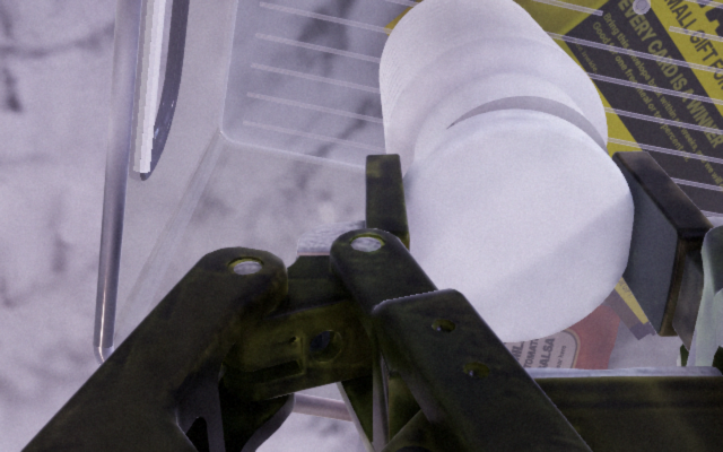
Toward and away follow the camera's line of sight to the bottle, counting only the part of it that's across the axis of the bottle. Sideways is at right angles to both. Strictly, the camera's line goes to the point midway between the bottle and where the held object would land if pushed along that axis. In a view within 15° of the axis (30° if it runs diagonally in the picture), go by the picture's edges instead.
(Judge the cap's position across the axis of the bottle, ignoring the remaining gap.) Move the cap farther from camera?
No
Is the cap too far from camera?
Yes
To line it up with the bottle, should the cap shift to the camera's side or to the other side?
the camera's side
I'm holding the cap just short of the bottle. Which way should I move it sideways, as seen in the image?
Right.
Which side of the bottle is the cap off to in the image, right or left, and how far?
Left, 4.2 mm
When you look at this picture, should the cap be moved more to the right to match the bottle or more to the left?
right
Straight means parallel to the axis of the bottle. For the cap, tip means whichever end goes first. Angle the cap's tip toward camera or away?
toward
